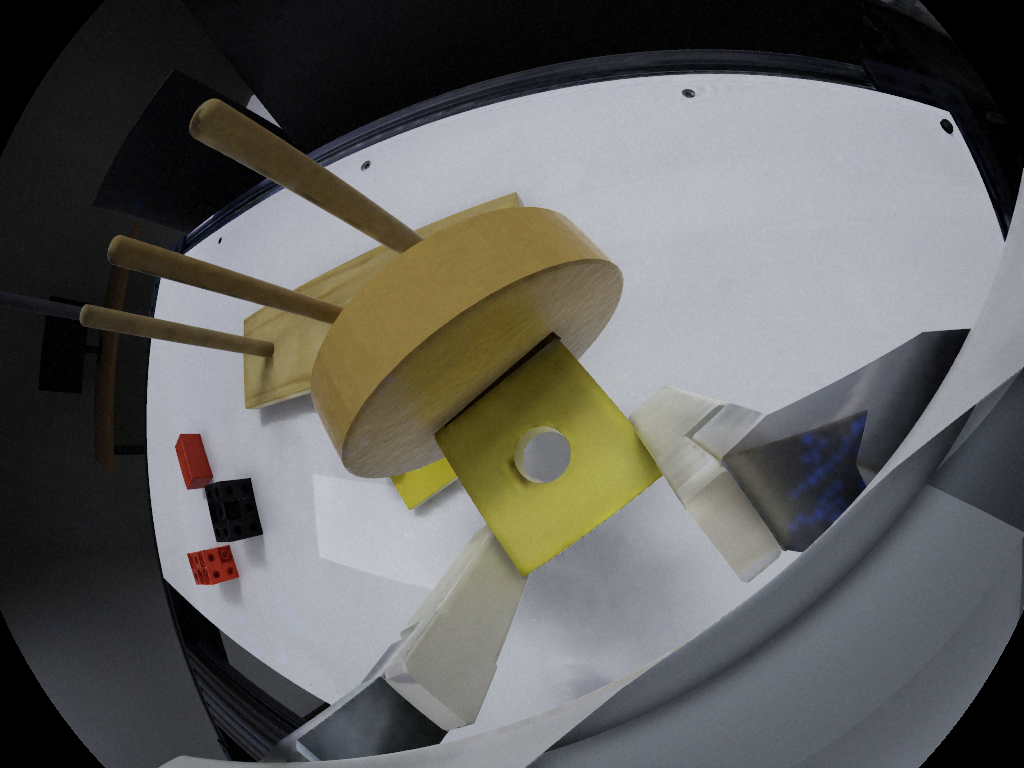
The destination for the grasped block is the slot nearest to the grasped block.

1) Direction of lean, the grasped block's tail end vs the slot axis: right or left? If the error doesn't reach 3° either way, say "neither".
neither

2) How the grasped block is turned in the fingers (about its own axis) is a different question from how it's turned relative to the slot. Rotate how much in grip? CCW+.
+8°

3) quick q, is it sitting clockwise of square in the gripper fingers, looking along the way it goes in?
yes

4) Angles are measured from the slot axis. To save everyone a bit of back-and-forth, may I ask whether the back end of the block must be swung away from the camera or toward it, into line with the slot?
Away

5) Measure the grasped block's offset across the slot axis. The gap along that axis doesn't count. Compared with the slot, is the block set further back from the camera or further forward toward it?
Further forward

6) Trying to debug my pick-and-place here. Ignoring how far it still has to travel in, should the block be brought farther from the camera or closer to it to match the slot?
Farther

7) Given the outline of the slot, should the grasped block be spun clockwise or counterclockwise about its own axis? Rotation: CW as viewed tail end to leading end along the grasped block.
counterclockwise

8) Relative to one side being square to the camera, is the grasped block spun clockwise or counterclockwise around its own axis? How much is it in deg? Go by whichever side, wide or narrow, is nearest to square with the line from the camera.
counterclockwise, 7°

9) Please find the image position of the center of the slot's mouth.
(496, 387)

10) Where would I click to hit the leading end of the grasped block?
(499, 392)

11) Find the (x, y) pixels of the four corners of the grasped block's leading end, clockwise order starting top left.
(432, 437), (556, 336), (563, 349), (447, 442)

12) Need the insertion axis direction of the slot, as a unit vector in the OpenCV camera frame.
[-0.58, -0.77, 0.27]

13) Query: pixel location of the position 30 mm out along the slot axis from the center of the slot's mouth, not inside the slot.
(551, 462)

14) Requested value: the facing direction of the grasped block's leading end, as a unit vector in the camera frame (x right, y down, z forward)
[-0.55, -0.72, 0.42]

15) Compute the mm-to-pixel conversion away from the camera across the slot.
0.9

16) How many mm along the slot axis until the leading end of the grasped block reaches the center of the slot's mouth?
2.8 mm

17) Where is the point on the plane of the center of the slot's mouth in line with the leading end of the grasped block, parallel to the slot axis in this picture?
(494, 385)

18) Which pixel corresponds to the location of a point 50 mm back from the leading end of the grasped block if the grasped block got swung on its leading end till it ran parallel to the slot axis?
(594, 522)

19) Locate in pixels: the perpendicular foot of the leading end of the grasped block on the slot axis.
(501, 394)
